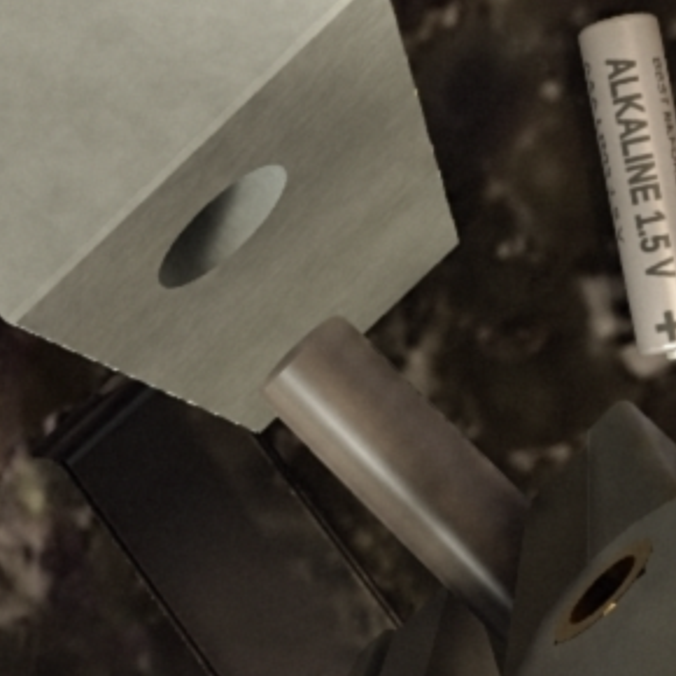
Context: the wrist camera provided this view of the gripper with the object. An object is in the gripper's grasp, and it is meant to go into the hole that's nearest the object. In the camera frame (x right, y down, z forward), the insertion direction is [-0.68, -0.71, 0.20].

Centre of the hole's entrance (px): [223, 227]
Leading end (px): [296, 350]
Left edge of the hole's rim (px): [161, 286]
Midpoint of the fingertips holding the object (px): [579, 634]
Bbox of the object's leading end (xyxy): [254, 309, 337, 392]
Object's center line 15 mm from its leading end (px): [417, 472]
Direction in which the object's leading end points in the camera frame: [-0.70, -0.70, 0.11]
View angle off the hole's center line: 71.9°
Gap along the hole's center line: 11.9 mm
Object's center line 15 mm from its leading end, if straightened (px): [413, 474]
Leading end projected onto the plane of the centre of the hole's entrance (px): [206, 256]

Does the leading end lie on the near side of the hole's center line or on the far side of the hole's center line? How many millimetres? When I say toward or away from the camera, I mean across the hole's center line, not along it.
2.8 mm to the far side

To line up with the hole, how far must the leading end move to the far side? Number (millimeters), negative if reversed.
-2.8

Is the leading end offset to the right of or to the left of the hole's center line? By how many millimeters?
2.8 mm left

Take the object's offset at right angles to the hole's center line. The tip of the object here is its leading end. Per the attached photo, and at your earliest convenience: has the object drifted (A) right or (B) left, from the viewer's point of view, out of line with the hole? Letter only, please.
B

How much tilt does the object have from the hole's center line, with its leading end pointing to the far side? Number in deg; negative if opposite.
-5.1

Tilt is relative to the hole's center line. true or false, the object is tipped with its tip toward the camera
true

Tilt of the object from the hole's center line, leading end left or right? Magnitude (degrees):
1.4° left

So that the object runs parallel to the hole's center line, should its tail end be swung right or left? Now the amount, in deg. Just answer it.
1.4° left
